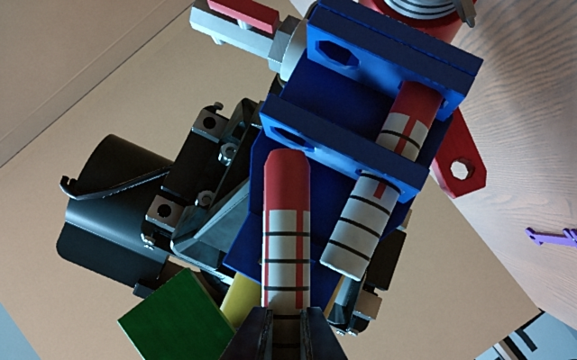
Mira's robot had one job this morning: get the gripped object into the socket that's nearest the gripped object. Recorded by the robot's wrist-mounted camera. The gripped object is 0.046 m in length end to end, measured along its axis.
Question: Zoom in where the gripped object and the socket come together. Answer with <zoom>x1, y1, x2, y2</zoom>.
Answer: <zoom>100, 40, 370, 310</zoom>
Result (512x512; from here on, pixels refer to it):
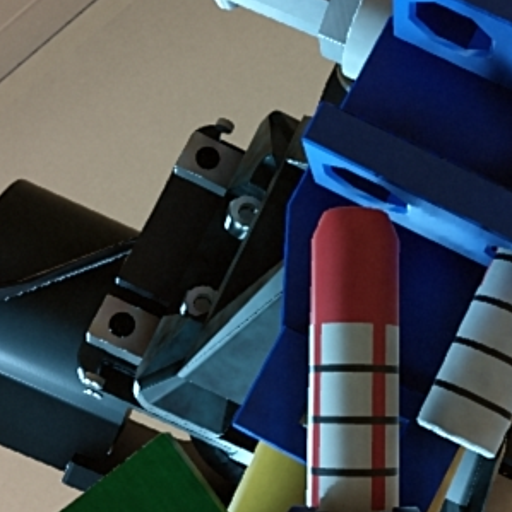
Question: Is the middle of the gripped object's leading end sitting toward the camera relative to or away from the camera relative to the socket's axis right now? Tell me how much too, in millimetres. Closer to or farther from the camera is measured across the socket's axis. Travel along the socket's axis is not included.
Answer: Toward, 6.6 mm
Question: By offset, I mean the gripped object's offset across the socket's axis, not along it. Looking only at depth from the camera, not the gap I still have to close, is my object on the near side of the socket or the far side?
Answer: It's on the near side.
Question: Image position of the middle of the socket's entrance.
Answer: (366, 189)
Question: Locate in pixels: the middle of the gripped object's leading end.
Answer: (356, 212)
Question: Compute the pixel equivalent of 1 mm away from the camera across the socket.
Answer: 1.9
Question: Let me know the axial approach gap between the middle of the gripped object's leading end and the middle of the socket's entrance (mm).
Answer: 4.1 mm
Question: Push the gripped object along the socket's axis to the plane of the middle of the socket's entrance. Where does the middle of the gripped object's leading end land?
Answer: (373, 177)
